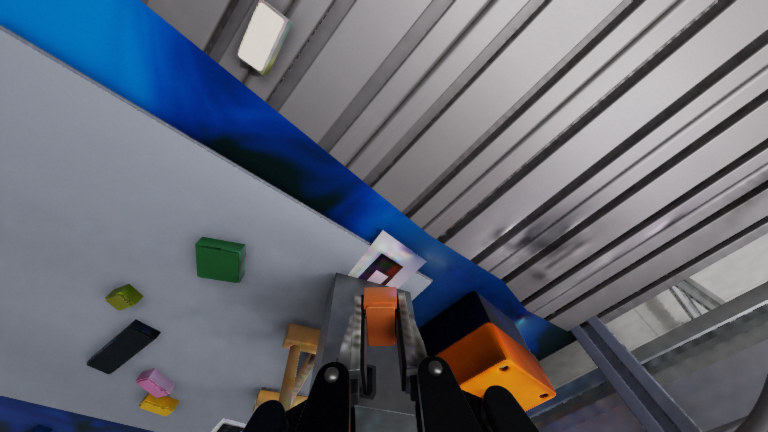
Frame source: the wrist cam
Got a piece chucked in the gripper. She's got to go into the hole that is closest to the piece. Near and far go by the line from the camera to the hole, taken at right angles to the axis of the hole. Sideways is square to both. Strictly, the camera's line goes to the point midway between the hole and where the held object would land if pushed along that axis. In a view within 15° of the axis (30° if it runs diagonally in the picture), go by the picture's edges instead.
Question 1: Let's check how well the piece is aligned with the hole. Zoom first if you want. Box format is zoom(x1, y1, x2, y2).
zoom(300, 280, 440, 420)
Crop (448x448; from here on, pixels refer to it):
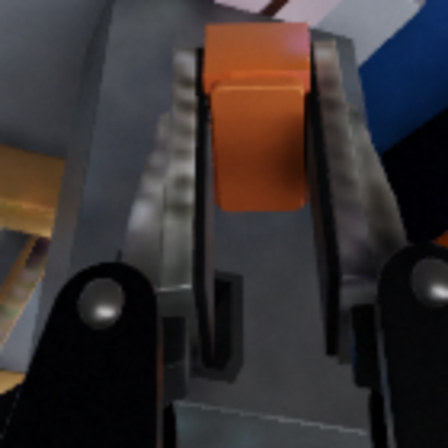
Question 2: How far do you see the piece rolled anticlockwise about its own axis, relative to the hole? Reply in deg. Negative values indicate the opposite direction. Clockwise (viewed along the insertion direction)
-1
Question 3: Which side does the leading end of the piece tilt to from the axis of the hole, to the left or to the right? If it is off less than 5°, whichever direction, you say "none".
right
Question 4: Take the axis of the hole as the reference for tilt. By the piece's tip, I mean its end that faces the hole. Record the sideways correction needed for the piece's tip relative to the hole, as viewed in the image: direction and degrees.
Left, 19°
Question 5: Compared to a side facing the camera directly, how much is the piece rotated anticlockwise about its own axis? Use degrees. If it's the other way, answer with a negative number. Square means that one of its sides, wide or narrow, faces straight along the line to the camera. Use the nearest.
-1
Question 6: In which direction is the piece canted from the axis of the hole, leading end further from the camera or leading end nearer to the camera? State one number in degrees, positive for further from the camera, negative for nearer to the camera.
13
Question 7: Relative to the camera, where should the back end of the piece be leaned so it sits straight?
Away from the camera
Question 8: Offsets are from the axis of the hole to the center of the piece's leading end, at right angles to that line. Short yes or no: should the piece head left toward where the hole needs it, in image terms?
Yes
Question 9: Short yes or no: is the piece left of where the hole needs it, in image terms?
No
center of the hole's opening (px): [178, 315]
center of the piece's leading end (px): [261, 184]
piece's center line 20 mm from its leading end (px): [258, 104]
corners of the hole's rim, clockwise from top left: [128, 261], [231, 282], [232, 372], [119, 352]
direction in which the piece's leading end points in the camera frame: [0.02, 0.85, 0.53]
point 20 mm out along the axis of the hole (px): [216, 250]
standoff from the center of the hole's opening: 36.9 mm
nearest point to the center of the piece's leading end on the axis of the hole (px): [250, 189]
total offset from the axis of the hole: 2.5 mm
